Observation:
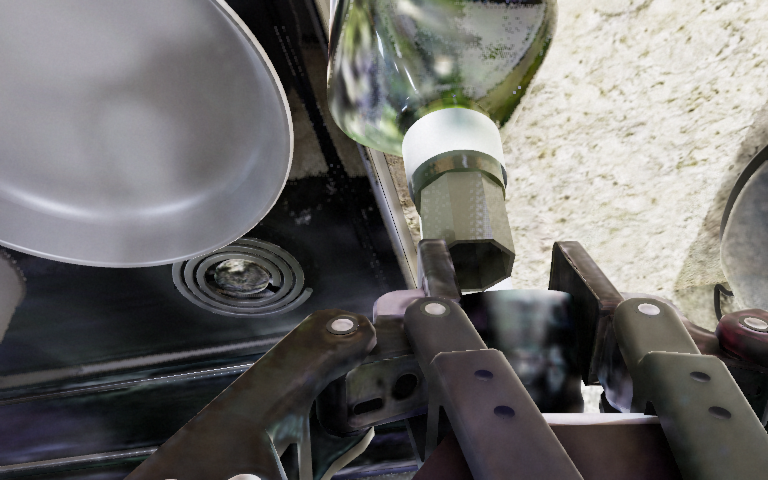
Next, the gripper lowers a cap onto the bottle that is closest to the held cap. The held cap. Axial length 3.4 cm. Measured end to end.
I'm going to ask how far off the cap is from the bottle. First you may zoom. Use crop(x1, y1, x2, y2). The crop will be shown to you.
crop(400, 120, 690, 410)
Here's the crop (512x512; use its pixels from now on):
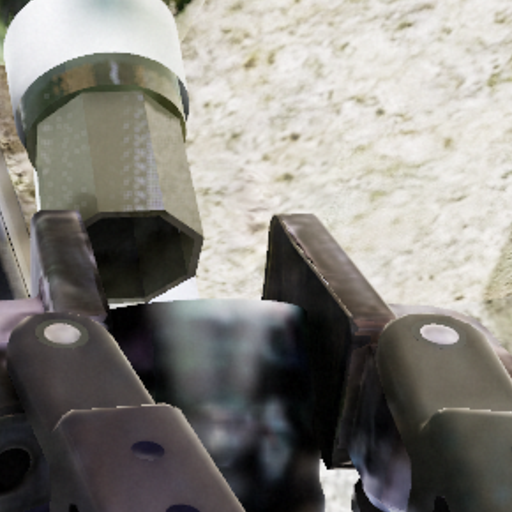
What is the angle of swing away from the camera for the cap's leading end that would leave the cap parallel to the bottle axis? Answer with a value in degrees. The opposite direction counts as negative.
23
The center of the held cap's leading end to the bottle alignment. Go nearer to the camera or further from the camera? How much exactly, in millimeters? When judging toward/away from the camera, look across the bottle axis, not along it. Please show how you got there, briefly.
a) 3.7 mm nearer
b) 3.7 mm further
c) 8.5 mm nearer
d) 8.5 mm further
Leading end at (193,319), bottle at (124,259)
Gap along the axis ≈ 18.5 mm
Pushed straight on, it lands at (173,217)
Its miss has a component of 33.6 px nearer to the camera
Scale that way ≈ 3.97 px/mm
Offset = 33.6 / 3.97 = 8.5 mm
Answer: d
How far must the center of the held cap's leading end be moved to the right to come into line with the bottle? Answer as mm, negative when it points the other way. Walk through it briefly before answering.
Leading end at (193,319), bottle at (124,259)
Gap along the axis ≈ 18.5 mm
Pushed straight on, it lands at (173,217)
Its miss has a component of 56.0 px to the right
Scale that way ≈ 6.58 px/mm
Offset = 56.0 / 6.58 = 8.5 mm
Answer: -8.5
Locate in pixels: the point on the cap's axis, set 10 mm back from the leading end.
(197,391)
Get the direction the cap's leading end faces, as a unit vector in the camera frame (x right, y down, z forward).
[-0.01, -0.96, 0.27]
